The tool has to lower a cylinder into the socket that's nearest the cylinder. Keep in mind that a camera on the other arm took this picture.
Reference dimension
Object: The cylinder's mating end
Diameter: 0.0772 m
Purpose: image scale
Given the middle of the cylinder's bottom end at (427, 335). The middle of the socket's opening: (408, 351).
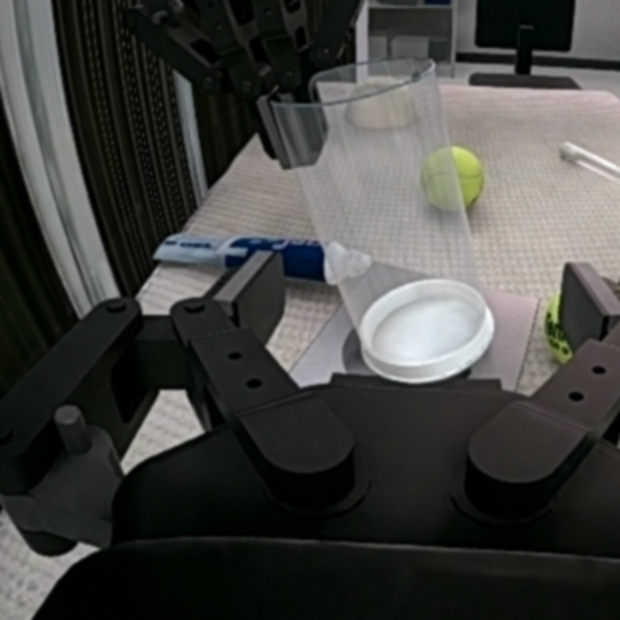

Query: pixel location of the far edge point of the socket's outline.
(410, 307)

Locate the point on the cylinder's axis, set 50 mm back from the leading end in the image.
(406, 266)

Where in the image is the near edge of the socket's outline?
(406, 403)

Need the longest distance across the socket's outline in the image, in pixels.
133 px

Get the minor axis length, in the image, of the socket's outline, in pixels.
96 px

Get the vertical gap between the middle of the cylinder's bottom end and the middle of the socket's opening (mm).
16.0 mm

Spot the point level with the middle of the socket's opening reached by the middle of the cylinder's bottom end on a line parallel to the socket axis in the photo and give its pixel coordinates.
(426, 353)

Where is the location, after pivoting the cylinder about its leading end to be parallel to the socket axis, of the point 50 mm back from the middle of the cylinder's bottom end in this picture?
(429, 268)

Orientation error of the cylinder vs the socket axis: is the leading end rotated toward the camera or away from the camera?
Toward

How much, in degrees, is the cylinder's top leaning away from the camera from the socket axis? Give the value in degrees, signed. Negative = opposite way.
2.9

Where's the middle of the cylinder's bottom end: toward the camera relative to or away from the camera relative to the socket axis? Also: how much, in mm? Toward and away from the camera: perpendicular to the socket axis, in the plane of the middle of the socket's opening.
Toward, 1.2 mm

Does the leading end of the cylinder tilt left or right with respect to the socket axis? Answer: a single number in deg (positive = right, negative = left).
13.9

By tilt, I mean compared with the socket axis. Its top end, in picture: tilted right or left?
left
